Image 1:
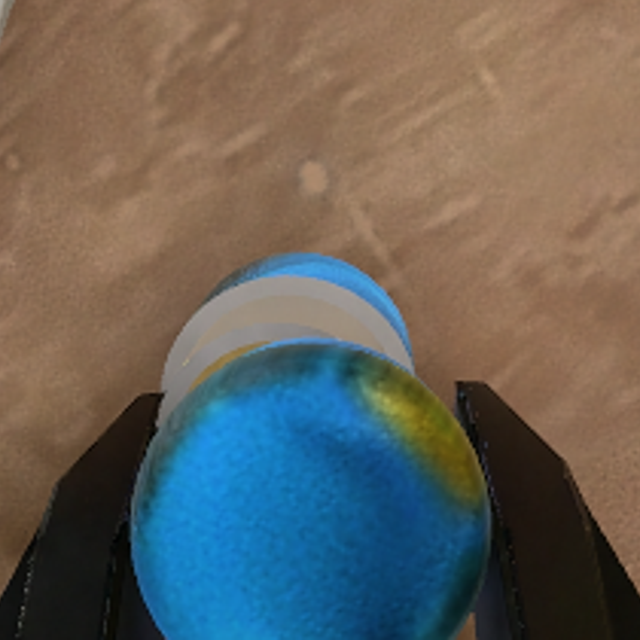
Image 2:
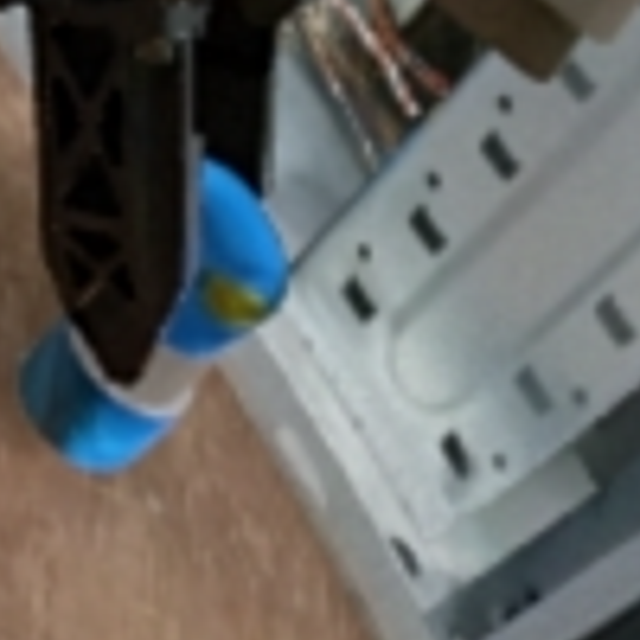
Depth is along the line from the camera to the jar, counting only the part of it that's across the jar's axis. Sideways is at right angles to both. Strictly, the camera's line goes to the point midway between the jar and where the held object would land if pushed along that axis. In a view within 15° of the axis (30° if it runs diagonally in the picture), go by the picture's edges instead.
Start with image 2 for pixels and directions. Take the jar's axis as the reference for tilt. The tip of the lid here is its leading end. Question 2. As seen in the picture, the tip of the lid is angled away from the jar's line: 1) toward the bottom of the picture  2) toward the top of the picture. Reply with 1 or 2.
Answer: 2
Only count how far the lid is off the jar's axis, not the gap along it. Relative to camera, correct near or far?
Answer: Far
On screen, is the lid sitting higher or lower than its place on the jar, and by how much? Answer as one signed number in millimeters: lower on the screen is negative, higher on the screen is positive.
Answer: +4.3 mm
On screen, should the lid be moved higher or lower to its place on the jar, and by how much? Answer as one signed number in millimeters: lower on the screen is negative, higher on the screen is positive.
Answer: -4.3 mm
